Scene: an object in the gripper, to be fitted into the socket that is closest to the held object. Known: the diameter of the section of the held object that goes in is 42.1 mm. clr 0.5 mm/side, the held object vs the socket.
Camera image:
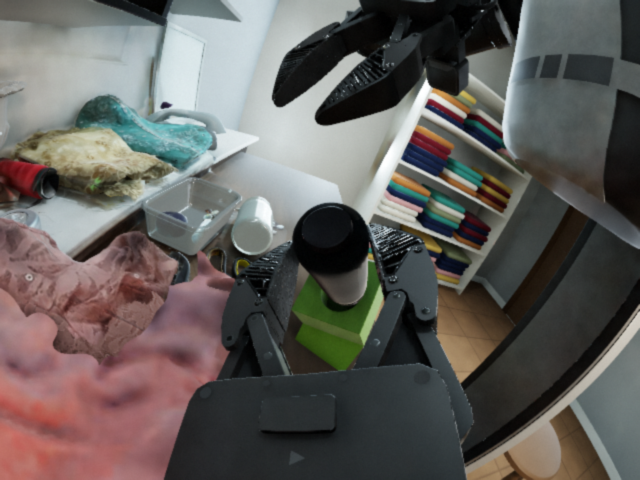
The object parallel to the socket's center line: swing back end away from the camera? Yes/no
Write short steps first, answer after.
Leading end at (346, 288)
50 mm back along its center line: (341, 272)
If it were straight, that would be at (338, 262)
The difference has a component of 9.5 px toward the camera
At about 1.0 px/mm, that's 9.5 / 1.0 = 9.5 mm
Its back end leans asin(9.5 / 50) = 11° that way, so its leading end points away from the camera
=> Yes
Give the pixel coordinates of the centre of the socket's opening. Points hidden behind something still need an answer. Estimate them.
(341, 292)
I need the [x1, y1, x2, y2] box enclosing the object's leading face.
[328, 271, 365, 306]
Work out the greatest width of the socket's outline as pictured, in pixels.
42 px
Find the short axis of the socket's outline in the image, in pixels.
37 px
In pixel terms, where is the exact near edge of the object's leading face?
(353, 305)
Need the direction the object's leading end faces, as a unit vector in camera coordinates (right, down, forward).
[0.18, 0.43, 0.88]
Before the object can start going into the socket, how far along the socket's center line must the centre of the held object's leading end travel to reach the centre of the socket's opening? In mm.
5.0 mm
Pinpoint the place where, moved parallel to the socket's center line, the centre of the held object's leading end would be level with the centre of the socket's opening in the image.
(347, 290)
